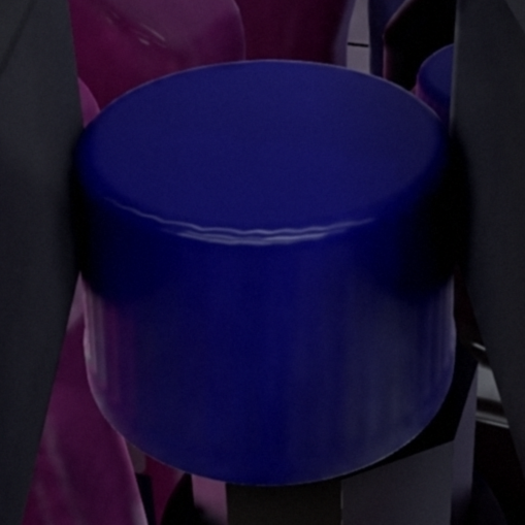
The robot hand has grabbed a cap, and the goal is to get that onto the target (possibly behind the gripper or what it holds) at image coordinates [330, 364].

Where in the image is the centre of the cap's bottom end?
[269, 345]
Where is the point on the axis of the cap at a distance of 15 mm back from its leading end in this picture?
[263, 179]
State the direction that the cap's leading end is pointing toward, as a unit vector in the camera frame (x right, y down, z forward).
[0.04, 0.92, 0.40]
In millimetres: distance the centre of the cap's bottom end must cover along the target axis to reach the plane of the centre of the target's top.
2 mm
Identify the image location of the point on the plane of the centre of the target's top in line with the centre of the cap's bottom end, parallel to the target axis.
[270, 364]
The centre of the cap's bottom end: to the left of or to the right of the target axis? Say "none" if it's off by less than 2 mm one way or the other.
left
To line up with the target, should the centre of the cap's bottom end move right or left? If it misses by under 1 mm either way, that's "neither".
right
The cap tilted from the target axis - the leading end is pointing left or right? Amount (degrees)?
0 degrees
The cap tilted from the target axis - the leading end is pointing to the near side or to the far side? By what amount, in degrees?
far side, 1 degree
